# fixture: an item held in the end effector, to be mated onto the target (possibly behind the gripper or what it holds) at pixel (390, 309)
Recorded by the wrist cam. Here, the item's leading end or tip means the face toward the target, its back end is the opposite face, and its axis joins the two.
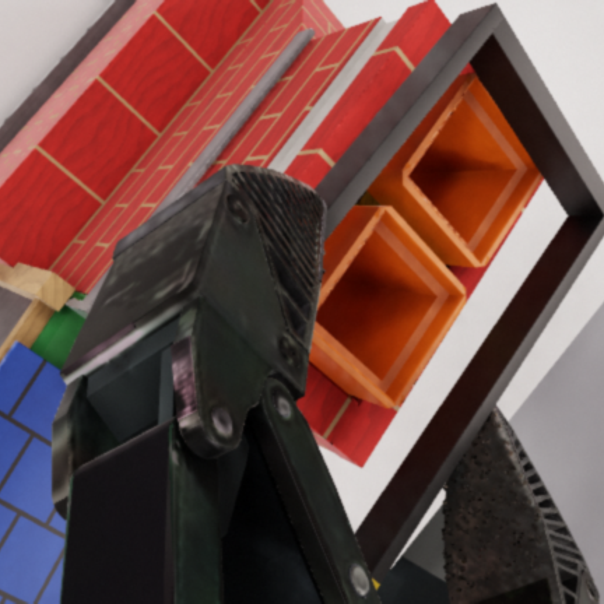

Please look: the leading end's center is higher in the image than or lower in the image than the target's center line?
Lower
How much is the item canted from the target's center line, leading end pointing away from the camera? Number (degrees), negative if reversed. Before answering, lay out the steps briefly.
If it were straight, the item would be seen about 37° from end-on
It's seen about 37° from end-on
Its back end leans 37 - 37 = 0°
Answer: 0
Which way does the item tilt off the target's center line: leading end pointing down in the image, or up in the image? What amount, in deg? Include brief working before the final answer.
Leading end at [380, 319]
10 mm back along its center line: [403, 323]
If it were straight, that would be at [403, 323]
The difference has a component of 0.8 px up in the image
At about 3.95 px/mm, that's 0.8 / 3.95 = 0.2 mm
Its back end leans asin(0.2 / 10) = 1° that way, so its leading end points down in the image
Answer: 1 deg down
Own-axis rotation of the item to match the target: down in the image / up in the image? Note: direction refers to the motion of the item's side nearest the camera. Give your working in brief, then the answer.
Across its leading end, its midline runs from [192, 574] to [526, 120]
Matched to the target, that would run from [208, 584] to [517, 106]
So it's rolled about 4° up in the image
Answer: Down
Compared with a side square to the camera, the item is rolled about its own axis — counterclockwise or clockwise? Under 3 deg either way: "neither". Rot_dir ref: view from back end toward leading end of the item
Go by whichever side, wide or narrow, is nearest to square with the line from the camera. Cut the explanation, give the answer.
Clockwise
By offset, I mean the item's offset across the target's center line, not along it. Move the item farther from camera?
Yes
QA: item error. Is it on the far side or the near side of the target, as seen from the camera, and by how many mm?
Near side, 4.6 mm
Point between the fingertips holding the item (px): [390, 279]
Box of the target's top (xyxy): [293, 196, 473, 416]
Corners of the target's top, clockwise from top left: [384, 196], [473, 294], [396, 416], [293, 326]
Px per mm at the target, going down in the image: 3.7
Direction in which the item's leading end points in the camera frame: [-0.57, -0.08, 0.82]
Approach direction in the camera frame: [-0.56, -0.10, 0.82]
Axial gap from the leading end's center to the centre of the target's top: 2.3 mm
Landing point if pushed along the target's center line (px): [375, 318]
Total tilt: 1 deg
